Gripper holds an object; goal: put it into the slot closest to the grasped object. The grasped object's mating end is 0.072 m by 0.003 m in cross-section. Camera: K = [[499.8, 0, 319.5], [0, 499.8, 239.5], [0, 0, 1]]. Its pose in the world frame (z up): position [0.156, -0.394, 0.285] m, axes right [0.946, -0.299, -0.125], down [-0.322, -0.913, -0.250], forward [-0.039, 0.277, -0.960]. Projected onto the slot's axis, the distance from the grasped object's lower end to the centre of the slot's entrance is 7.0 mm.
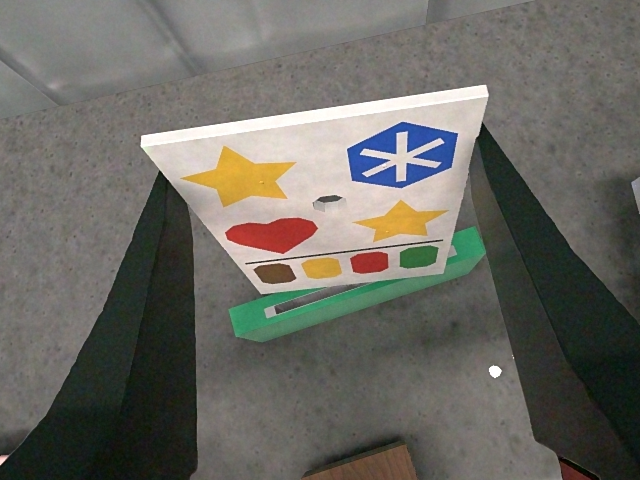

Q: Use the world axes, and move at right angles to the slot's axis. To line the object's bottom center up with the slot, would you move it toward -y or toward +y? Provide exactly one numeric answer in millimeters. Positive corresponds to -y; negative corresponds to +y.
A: 0.4

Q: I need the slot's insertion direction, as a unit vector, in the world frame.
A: [0.00, 0.00, -1.00]

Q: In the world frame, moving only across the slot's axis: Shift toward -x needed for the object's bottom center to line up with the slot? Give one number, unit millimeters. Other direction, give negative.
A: -3.3

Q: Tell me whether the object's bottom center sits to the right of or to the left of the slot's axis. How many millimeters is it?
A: Left, 3.3 mm

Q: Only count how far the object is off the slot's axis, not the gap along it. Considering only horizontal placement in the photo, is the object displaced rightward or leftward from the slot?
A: It's displaced leftward.

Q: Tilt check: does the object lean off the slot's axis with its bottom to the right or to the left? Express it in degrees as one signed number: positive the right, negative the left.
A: 1

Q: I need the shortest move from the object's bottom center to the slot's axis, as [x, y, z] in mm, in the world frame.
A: [3.3, -0.4, 0.0]

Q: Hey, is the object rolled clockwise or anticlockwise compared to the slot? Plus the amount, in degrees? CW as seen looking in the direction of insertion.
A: Clockwise, 12°

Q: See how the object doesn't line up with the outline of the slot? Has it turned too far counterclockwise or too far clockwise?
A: clockwise

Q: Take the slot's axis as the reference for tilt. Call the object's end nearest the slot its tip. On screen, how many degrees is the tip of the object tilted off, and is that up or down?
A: 9°, down

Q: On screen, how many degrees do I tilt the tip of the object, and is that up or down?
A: 9°, up
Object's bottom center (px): (350, 280)
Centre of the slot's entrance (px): (359, 281)
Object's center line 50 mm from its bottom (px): (336, 227)
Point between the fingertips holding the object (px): (319, 147)
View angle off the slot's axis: 10°
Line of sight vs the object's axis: 19°
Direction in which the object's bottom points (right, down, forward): [0.14, 0.40, 0.91]
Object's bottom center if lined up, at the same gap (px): (358, 278)
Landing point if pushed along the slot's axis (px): (351, 283)
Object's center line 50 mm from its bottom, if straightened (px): (339, 251)
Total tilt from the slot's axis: 9°
